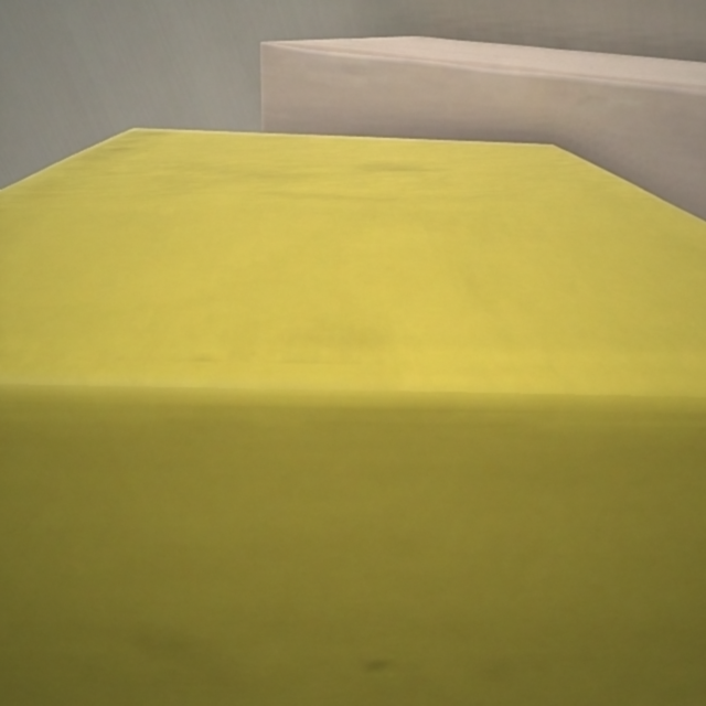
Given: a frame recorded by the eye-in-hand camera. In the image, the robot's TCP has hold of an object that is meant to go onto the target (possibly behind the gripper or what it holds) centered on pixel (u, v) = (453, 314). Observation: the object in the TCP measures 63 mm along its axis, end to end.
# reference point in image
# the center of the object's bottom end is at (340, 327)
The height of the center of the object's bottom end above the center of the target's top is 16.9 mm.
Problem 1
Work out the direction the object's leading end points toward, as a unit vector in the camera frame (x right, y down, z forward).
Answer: [-0.03, -0.49, 0.87]
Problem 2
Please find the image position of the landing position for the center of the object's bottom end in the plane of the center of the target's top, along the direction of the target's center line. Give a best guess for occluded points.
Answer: (379, 289)
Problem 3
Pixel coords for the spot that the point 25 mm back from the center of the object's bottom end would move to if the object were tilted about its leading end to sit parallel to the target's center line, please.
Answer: (255, 409)
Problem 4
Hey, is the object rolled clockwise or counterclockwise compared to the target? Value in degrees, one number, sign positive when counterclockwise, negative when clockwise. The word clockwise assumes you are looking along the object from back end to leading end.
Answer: 1.7
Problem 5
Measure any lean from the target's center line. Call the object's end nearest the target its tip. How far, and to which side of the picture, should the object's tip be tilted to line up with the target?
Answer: 26.2° to the right
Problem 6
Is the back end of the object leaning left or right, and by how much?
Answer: Right, 26.2°
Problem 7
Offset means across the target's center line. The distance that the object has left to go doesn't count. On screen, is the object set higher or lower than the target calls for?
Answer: higher
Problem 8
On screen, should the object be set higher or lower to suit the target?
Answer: lower
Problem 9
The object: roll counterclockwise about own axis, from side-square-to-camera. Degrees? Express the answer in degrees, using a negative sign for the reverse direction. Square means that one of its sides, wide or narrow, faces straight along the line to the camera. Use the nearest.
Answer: -2.8
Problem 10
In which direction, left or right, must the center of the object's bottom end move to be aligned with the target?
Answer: Right
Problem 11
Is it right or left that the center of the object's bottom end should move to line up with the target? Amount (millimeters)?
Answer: 14.5 mm right
